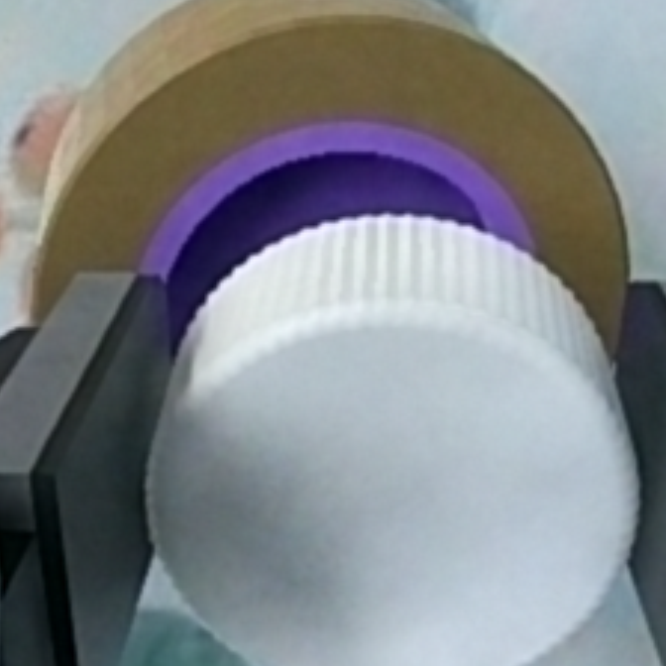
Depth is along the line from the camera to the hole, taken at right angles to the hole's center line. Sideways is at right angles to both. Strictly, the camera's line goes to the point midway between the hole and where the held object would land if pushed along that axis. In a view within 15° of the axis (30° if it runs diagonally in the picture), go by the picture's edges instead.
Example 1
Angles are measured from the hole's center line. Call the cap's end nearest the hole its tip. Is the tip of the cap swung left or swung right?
It's swung right.
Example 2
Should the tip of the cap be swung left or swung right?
It should be swung left.
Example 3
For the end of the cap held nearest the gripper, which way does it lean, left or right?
left
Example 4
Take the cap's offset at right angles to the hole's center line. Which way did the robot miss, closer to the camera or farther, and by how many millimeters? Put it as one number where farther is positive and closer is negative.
-3.5 mm
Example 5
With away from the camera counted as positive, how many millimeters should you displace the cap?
3.5 mm
